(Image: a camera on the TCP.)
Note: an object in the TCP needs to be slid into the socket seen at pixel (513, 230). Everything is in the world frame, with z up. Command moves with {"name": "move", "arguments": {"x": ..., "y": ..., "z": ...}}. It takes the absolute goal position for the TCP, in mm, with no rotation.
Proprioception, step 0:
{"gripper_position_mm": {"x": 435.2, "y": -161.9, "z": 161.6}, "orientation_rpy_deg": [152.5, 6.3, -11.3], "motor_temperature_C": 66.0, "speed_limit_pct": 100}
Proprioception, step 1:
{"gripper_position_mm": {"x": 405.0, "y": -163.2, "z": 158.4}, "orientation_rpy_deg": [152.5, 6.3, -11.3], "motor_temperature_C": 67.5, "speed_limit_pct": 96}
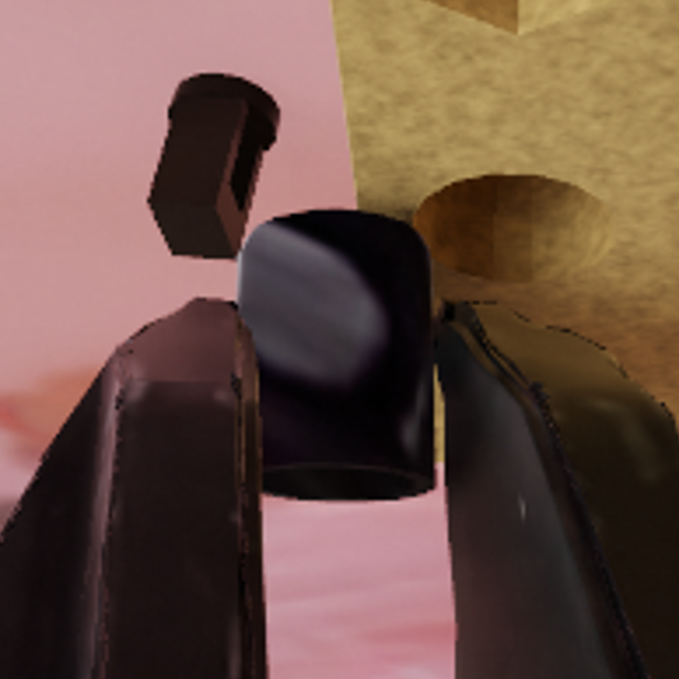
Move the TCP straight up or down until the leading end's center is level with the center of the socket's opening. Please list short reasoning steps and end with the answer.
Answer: Now at {"x": 405.0, "y": -163.2, "z": 158.4}
Move by {"x": 0.0, "y": 0.0, "z": -1.3}
x: 405.0 + 0.0 = 405.0
y: -163.2 + 0.0 = -163.2
z: 158.4 - 1.3 = 157.1
Answer: {"name": "move", "arguments": {"x": 405.0, "y": -163.2, "z": 157.1}}
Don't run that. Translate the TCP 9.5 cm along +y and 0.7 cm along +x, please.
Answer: {"name": "move", "arguments": {"x": 412.0, "y": -68.2, "z": 158.4}}
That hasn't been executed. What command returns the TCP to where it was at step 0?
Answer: {"name": "move", "arguments": {"x": 435.2, "y": -161.9, "z": 161.6}}
